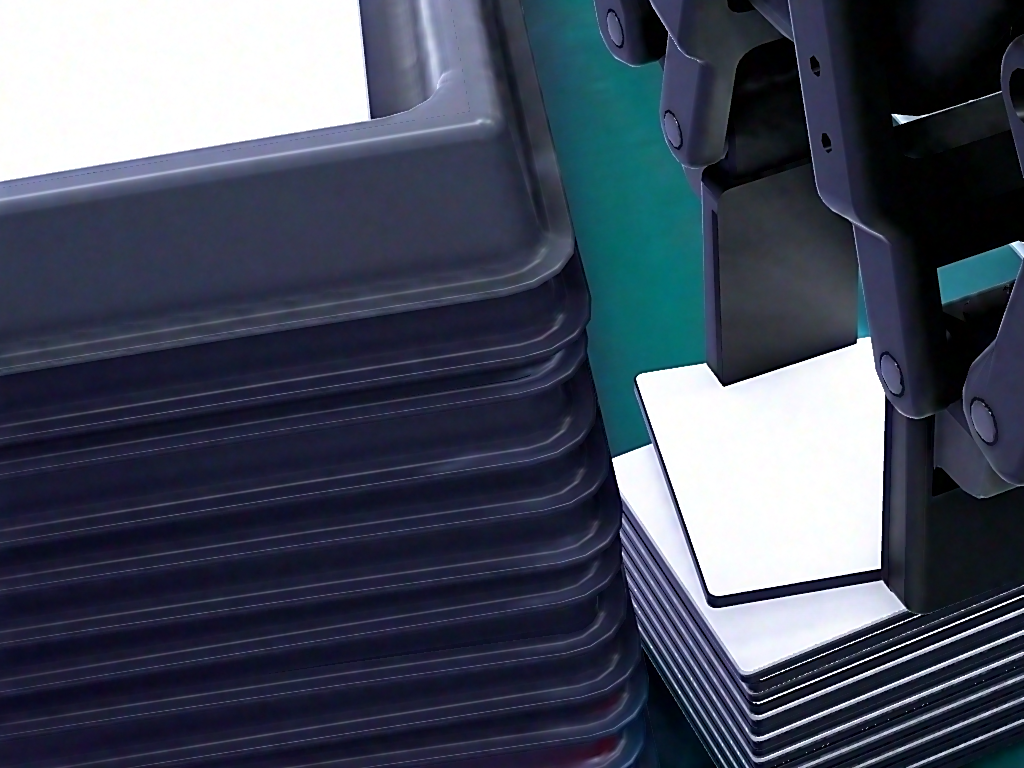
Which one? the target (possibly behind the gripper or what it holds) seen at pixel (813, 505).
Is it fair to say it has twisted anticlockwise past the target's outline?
No

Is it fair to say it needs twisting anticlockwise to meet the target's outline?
Yes

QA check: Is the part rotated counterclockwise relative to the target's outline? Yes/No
No

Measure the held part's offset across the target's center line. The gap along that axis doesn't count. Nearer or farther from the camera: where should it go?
nearer

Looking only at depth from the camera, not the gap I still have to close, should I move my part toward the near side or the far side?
Toward the near side.

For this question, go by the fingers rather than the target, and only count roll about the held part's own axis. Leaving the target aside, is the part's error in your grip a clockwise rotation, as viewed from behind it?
Yes

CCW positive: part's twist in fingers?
-13°

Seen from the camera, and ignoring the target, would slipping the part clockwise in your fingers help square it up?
No

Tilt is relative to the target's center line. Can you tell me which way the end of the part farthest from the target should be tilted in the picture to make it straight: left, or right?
Left

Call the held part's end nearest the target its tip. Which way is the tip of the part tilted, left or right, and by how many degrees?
Left, 5 degrees

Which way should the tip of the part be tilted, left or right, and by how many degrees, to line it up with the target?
Right, 5 degrees

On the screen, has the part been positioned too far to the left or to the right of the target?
It has been positioned too far to the right.
